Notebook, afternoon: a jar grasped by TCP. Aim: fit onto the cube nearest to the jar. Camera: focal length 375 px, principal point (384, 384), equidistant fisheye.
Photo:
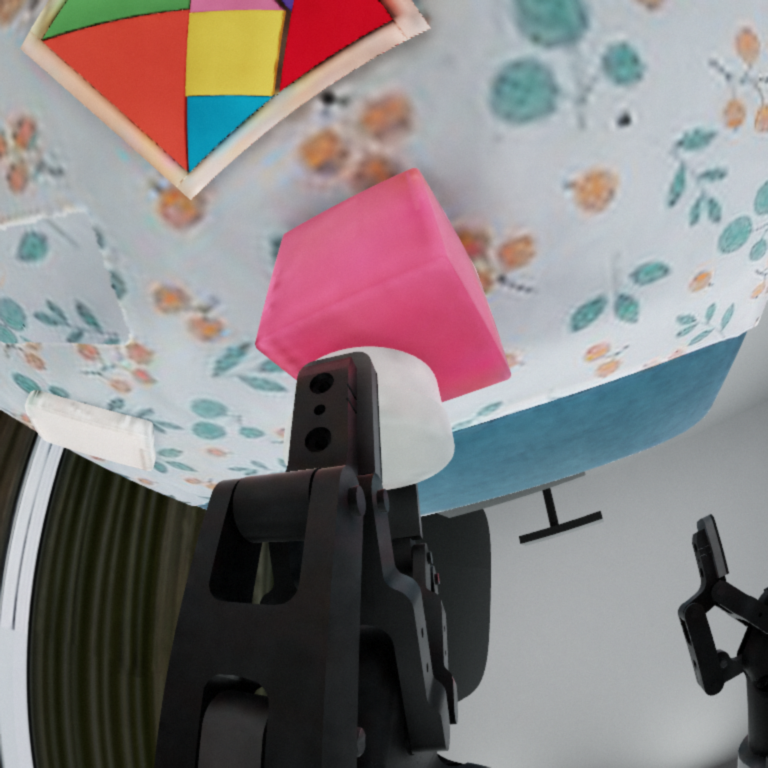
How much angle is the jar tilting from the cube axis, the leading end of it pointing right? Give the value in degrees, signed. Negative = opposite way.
-0.4
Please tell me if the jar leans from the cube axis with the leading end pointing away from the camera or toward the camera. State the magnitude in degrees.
1.6° away
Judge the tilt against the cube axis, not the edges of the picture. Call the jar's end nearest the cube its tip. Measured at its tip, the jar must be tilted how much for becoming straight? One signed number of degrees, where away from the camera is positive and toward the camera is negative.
-1.6°
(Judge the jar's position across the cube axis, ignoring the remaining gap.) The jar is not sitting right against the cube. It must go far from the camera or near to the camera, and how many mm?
Near to the camera, by 10.2 mm.
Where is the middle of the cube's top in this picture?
(394, 363)
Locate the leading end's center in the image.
(366, 390)
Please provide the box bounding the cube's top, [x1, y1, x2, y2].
[251, 250, 512, 431]
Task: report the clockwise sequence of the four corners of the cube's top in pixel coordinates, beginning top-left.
(251, 346), (455, 250), (512, 379), (358, 431)
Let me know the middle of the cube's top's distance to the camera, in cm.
13.3 cm
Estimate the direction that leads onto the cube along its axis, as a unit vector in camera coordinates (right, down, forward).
[-0.06, -0.81, 0.59]
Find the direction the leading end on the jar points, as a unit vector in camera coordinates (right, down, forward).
[-0.07, -0.79, 0.61]
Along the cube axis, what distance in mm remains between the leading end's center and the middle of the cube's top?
3.5 mm
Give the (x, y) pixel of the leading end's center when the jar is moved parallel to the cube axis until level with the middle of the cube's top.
(366, 383)
